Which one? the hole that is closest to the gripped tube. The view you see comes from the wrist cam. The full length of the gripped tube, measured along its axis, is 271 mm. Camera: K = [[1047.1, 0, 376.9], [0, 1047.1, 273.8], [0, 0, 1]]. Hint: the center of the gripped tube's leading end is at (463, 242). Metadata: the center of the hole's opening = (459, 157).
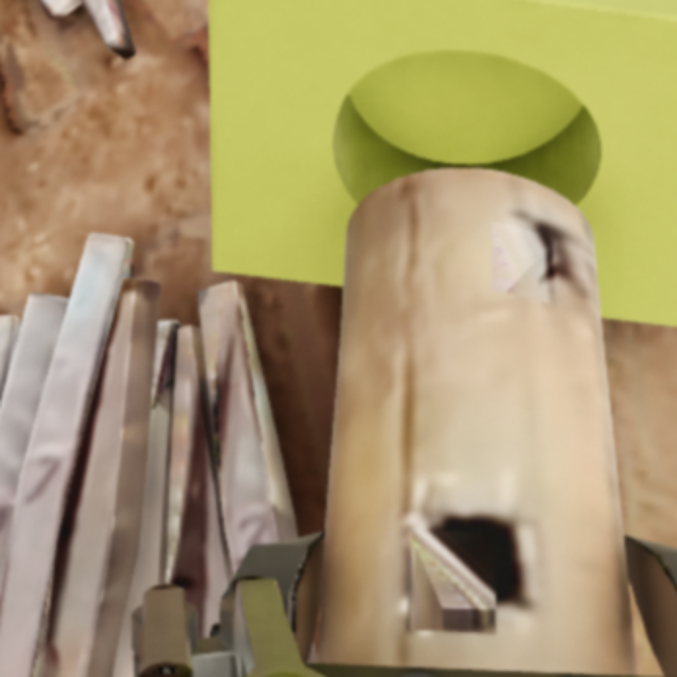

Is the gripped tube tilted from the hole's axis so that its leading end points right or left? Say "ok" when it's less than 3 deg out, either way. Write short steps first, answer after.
Leading end at (463, 242)
50 mm back along its center line: (465, 420)
If it were straight, that would be at (461, 413)
The difference has a component of 4.0 px right
At about 4.39 px/mm, that's 4.0 / 4.39 = 0.9 mm
Its tail end leans asin(0.9 / 50) = 1° that way, so its leading end points left
So: ok
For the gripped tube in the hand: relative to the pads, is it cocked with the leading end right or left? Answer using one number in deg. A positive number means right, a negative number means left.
0
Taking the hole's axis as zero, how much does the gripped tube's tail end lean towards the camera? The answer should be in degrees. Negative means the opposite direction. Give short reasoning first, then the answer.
If it were straight, the gripped tube would be seen about 51° from end-on
It's seen about 55° from end-on
Its tail end leans 55 - 51 = 4° away from the camera, so its leading end points towards the camera
So: -4
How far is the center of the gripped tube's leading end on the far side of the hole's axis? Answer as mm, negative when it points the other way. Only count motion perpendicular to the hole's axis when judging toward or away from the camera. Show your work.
Leading end at (463, 242), hole at (459, 157)
Gap along the axis ≈ 4.6 mm
Pushed straight in, it lands at (464, 229)
Its miss has a component of 70.9 px away from the camera
Scale that way ≈ 2.68 px/mm
Offset = 70.9 / 2.68 = 26.5 mm
So: 26.5
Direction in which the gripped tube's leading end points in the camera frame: [0.04, -0.83, 0.55]
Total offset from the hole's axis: 26.5 mm
